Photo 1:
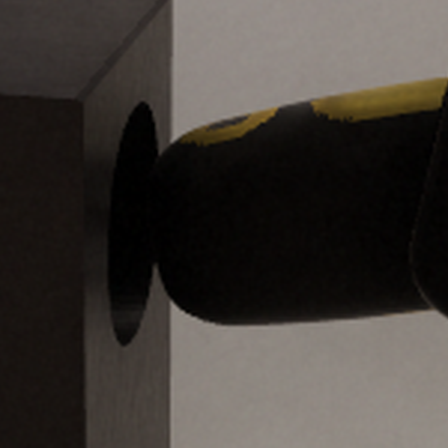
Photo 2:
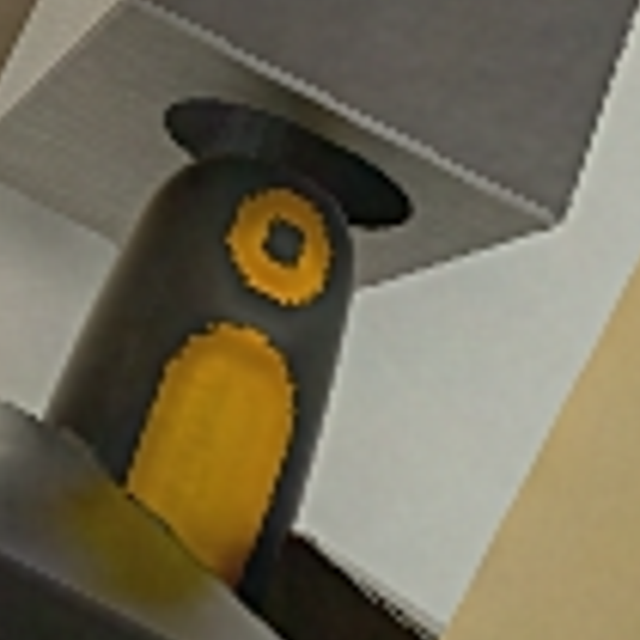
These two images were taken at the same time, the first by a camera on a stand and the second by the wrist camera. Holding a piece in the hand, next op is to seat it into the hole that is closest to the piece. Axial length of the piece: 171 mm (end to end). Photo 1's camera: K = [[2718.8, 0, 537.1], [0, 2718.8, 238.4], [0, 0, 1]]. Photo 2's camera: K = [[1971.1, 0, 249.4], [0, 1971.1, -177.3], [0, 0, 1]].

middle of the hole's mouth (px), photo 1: (134, 223)
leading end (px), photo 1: (157, 234)
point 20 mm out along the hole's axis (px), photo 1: (389, 242)
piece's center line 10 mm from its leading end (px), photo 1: (281, 216)
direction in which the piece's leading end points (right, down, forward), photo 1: [-0.98, 0.14, 0.13]
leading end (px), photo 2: (266, 188)
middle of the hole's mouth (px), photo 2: (285, 166)
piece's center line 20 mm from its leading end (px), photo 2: (172, 455)
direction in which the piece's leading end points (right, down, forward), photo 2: [0.30, -0.72, 0.62]
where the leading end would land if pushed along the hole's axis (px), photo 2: (276, 164)
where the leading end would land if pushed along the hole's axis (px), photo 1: (133, 232)
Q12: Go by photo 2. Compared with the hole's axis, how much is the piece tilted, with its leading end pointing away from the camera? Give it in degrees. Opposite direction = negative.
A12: 12
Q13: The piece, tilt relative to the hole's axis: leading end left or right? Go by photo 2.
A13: left
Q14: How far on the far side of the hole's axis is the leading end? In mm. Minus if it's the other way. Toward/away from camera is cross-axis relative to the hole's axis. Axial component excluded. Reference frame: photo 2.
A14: 0.4
